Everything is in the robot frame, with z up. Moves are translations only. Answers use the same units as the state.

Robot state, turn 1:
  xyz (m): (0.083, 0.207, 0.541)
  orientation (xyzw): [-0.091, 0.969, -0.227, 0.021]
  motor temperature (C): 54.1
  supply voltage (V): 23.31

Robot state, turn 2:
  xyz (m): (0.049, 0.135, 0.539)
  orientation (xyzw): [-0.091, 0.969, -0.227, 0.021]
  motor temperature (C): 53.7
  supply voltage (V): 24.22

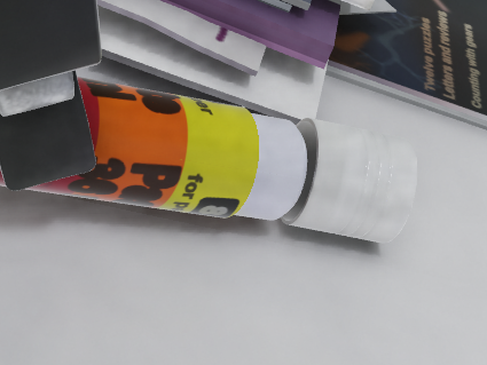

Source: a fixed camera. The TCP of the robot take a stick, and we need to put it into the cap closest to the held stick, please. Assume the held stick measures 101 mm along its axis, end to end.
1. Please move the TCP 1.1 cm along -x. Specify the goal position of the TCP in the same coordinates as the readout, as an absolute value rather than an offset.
(0.038, 0.135, 0.539)
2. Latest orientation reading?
[-0.091, 0.969, -0.227, 0.021]
